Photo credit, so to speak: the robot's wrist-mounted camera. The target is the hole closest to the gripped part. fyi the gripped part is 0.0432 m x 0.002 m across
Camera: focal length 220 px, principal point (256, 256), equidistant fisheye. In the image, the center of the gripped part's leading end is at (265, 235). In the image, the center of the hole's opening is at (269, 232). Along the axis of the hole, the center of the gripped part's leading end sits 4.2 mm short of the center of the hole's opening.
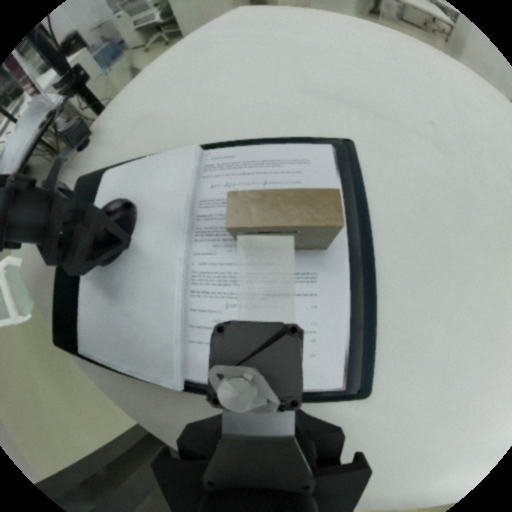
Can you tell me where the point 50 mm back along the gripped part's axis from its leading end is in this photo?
(266, 302)
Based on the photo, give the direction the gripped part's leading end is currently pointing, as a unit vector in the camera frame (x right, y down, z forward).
[-0.01, -1.00, 0.07]
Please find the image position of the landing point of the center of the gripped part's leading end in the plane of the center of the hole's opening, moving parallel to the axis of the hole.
(265, 230)
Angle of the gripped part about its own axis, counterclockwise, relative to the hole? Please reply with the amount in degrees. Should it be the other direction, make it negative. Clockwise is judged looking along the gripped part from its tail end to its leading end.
-12.4
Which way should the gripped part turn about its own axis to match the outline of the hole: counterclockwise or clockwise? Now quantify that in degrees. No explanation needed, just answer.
counterclockwise, 12.4 degrees
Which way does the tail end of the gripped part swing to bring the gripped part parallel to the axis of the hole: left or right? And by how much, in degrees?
left, 1.0 degrees
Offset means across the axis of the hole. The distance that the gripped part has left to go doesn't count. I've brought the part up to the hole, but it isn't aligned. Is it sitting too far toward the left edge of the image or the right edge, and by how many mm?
The left edge, 2.5 mm
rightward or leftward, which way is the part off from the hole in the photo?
leftward
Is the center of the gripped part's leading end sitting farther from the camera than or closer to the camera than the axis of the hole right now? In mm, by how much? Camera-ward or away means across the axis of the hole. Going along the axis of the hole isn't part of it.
Can't tell exactly from this view: probably between 7.0 mm closer and 4.0 mm farther. I'd look again from closer, or from another side.
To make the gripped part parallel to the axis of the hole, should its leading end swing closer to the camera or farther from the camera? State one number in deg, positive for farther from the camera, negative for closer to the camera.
8.3
